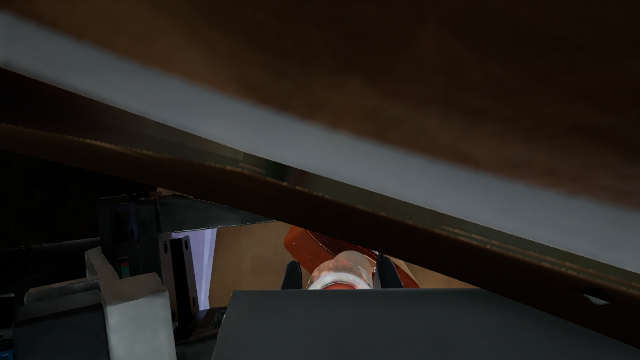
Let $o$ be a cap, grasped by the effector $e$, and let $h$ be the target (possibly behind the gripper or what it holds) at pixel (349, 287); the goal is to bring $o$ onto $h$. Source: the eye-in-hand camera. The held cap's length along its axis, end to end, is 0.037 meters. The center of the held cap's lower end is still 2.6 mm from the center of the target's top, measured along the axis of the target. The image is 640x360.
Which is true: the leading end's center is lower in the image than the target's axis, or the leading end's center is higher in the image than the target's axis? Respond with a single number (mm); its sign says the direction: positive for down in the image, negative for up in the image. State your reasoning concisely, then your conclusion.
Leading end at [338, 289], target at [349, 287]
Gap along the axis ≈ 2.6 mm
Pushed straight on, it lands at [338, 288]
Its miss has a component of 0.6 px down in the image
Scale that way ≈ 2.64 px/mm
Offset = 0.6 / 2.64 = 0.2 mm
Answer: 0.2

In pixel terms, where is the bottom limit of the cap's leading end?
[338, 320]

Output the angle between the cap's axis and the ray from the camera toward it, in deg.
10°

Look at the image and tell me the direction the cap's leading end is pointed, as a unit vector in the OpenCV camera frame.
[0.03, 0.09, 1.00]

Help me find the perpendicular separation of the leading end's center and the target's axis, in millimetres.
4.1 mm
